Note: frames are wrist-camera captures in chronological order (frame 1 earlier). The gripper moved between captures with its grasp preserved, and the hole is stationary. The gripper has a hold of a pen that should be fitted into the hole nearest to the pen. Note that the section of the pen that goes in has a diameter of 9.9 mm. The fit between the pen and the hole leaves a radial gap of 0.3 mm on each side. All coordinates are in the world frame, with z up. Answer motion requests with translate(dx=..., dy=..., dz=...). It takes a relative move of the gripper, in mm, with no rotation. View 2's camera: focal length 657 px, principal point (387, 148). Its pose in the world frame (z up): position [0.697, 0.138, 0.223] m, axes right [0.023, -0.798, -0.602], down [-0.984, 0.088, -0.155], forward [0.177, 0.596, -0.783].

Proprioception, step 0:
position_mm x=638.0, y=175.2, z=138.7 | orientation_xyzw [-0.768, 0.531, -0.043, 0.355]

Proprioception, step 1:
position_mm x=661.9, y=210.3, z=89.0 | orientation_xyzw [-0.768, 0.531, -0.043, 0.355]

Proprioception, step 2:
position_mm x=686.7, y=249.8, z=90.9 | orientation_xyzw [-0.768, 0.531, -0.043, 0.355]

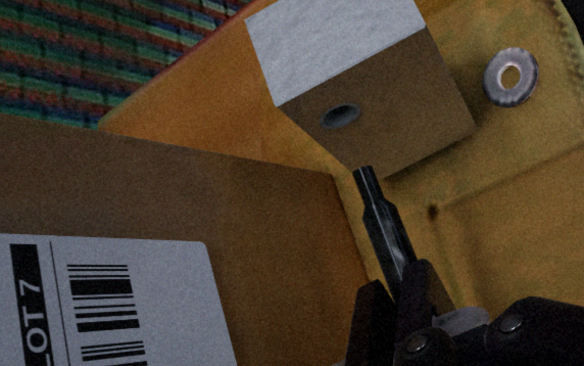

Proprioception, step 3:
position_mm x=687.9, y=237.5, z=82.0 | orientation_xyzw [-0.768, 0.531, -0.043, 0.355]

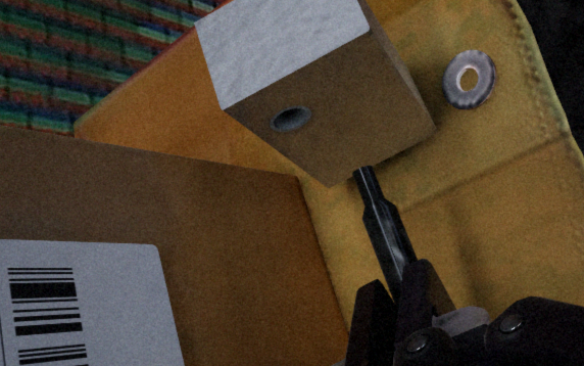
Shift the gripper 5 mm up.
translate(dx=0.0, dy=0.0, dz=5.0)

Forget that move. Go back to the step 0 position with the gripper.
translate(dx=-49.9, dy=-62.3, dz=56.7)
